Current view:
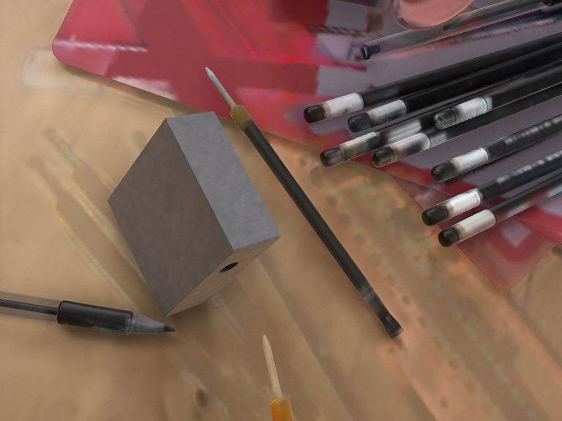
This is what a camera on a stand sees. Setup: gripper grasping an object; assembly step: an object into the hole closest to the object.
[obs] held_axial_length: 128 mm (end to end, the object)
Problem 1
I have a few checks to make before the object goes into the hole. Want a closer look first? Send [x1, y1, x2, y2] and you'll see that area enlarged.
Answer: [200, 201, 420, 421]
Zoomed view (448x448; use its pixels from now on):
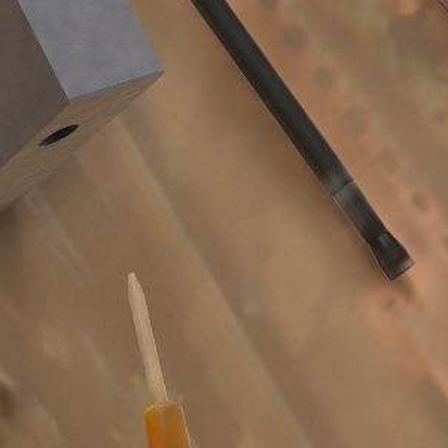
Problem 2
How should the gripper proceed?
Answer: Tilt the object's back end 14 degrees right and 9 degrees farther from the camera, pivoting on its leading end. Then push it straight in.
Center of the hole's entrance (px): [58, 135]
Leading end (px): [131, 273]
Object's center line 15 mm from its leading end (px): [152, 370]
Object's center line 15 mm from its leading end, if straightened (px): [176, 363]
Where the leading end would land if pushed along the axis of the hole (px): [60, 134]
